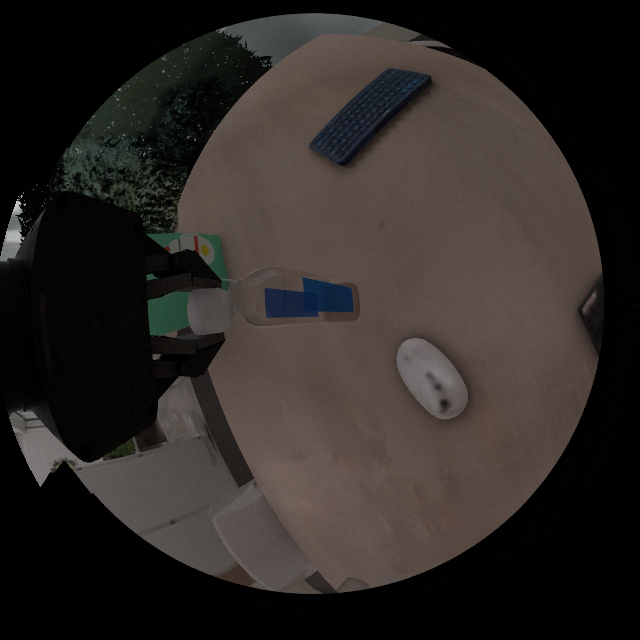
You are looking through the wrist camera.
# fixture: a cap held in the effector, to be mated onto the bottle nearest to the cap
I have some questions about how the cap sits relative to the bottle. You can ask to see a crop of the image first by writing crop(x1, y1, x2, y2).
crop(170, 240, 300, 370)
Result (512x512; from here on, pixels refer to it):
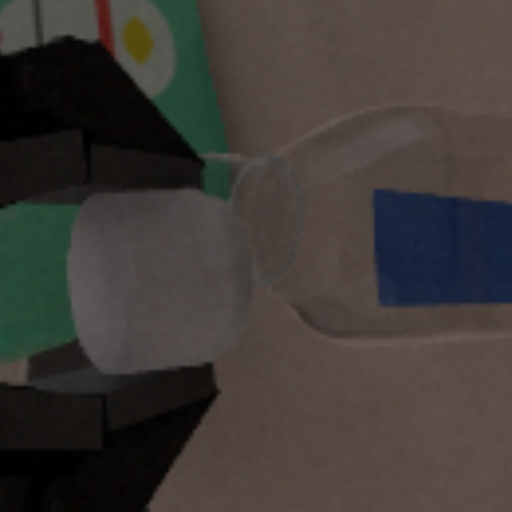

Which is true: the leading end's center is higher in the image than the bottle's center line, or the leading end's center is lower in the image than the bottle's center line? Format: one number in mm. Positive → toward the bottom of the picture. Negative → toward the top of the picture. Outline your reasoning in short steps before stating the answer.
Leading end at (214, 273), bottle at (199, 216)
Gap along the axis ≈ 7.3 mm
Pushed straight on, it lands at (246, 274)
Its miss has a component of 56.1 px toward the bottom of the picture
Scale that way ≈ 5.02 px/mm
Offset = 56.1 / 5.02 = 11.2 mm
Answer: 11.2

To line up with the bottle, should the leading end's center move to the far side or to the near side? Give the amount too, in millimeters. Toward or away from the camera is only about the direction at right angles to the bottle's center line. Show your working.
Leading end at (214, 273), bottle at (199, 216)
Gap along the axis ≈ 7.3 mm
Pushed straight on, it lands at (246, 274)
Its miss has a component of 48.9 px to the near side
Scale that way ≈ 2.51 px/mm
Offset = 48.9 / 2.51 = 19.5 mm
Answer: Far side, 19.5 mm
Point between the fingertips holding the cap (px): (147, 281)
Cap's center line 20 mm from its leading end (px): (117, 282)
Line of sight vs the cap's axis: 61°
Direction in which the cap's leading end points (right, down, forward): [0.60, -0.10, 0.79]
